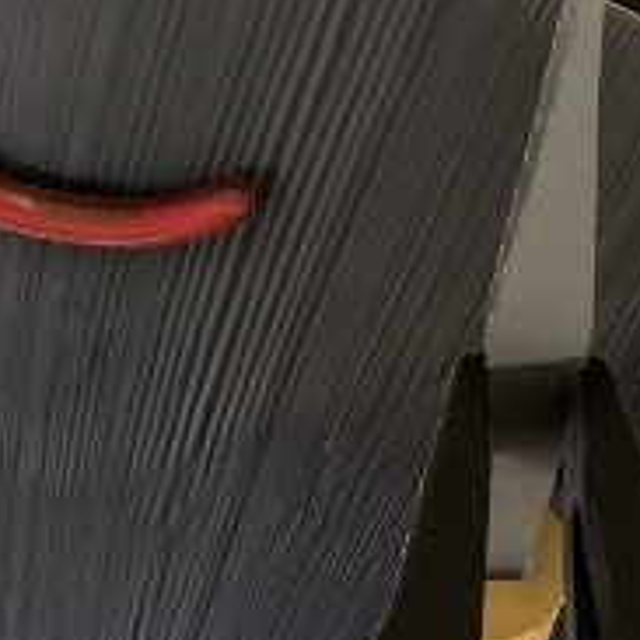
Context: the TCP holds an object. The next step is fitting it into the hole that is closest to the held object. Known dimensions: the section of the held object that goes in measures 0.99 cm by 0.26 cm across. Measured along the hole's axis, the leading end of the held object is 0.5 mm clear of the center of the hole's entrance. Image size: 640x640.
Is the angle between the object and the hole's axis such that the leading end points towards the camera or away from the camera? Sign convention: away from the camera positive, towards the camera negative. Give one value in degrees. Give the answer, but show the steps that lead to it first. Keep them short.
Leading end at (504, 561)
50 mm back along its center line: (524, 416)
If it were straight, that would be at (517, 444)
The difference has a component of 29.8 px away from the camera
At about 7.79 px/mm, that's 29.8 / 7.79 = 3.8 mm
Its back end leans asin(3.8 / 50) = 4° that way, so its leading end points towards the camera
Answer: -4
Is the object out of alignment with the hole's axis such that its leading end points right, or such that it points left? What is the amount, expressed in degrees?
Left, 1 deg
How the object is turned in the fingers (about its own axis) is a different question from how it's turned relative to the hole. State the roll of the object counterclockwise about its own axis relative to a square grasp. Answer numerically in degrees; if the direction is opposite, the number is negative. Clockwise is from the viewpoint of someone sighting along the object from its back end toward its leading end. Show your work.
Across its leading end, its midline runs from (480, 561) to (527, 560)
Square in the fingers, that would run from (480, 561) to (527, 561)
So it's rolled about 2° counterclockwise
Answer: 2
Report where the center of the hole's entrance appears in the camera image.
(487, 560)
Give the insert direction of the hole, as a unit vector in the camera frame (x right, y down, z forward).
[-0.02, 0.39, 0.92]
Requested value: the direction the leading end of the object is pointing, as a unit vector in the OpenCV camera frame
[-0.04, 0.46, 0.89]
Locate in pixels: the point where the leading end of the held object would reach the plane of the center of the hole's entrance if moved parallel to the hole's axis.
(503, 562)
